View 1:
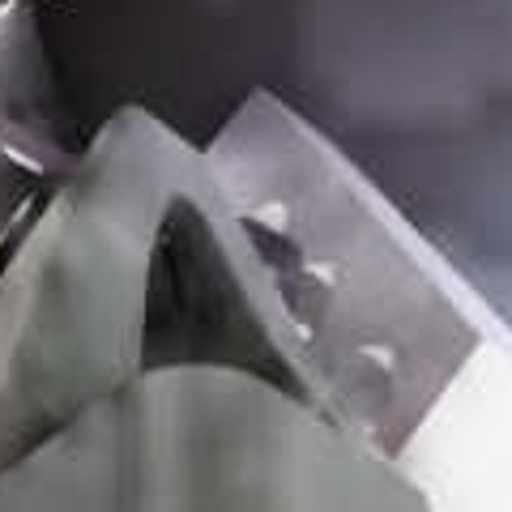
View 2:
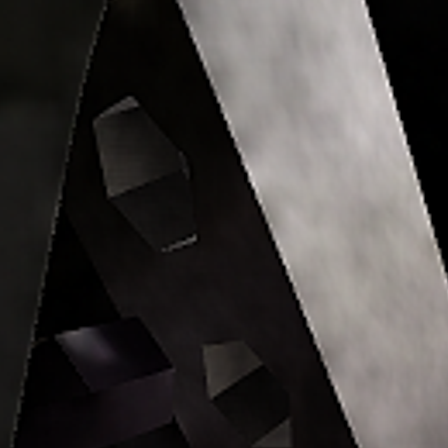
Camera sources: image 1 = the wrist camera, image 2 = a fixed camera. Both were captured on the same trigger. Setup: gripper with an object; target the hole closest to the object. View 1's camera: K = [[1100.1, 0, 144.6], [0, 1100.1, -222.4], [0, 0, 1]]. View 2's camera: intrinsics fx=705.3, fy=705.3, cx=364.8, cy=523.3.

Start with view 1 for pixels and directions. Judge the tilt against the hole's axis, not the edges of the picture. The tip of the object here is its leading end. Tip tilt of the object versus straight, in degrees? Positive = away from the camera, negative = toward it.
+11°

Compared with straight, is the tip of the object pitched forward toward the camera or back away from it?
The tip is pitched back away from the camera.

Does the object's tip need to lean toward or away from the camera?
It needs to lean toward the camera.

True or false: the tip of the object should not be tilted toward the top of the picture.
True

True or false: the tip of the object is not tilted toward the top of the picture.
False

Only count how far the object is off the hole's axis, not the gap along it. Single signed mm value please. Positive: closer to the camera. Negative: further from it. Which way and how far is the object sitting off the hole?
8.0

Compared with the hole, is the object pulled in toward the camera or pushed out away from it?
Pulled in

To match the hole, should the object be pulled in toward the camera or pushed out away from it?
Pushed out
